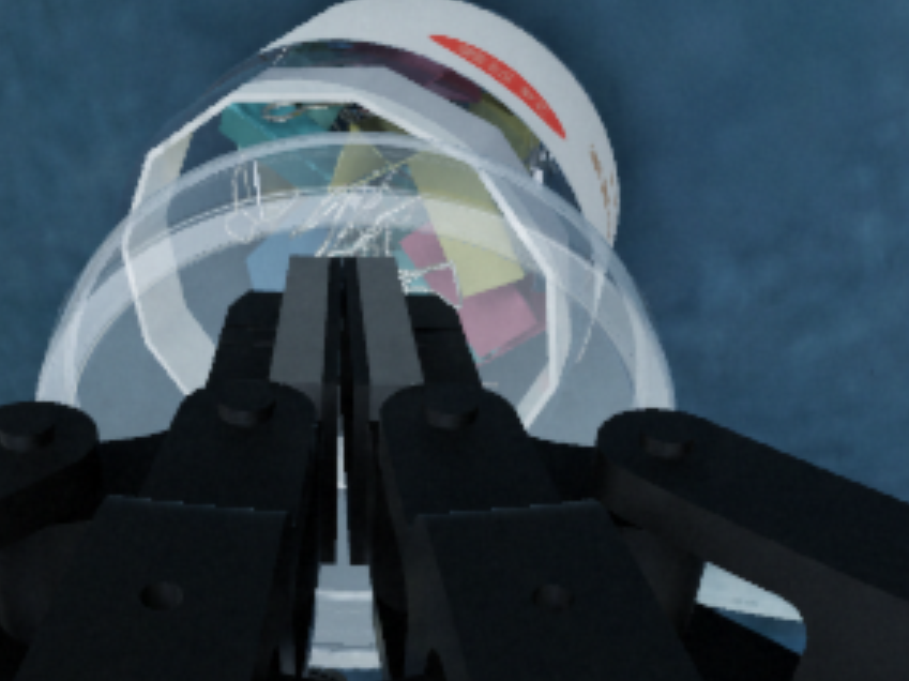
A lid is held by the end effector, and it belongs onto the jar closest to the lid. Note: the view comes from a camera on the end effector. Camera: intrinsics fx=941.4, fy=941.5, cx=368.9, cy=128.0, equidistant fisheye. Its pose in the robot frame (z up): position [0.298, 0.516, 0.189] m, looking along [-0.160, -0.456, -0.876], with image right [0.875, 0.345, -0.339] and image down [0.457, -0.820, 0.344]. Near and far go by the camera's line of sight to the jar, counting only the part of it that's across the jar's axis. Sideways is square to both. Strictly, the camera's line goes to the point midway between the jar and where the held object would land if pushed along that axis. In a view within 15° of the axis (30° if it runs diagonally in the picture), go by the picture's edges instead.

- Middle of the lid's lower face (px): [355, 407]
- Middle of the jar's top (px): [323, 315]
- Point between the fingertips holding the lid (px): [341, 346]
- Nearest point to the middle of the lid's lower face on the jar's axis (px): [272, 383]
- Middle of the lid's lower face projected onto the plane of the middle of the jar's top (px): [399, 335]
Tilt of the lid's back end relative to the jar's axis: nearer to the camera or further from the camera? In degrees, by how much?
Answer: Nearer, 10 degrees
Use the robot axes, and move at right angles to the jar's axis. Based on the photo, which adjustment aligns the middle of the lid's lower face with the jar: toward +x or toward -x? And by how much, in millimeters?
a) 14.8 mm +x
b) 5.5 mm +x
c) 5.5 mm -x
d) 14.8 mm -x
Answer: d
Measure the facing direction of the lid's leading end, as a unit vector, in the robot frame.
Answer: [-0.32, -0.13, -0.94]
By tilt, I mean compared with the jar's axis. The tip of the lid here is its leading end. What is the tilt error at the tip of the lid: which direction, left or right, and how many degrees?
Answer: Left, 18°
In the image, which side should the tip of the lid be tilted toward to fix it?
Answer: Right
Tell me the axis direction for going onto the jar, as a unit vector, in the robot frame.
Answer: [0.00, 0.00, -1.00]
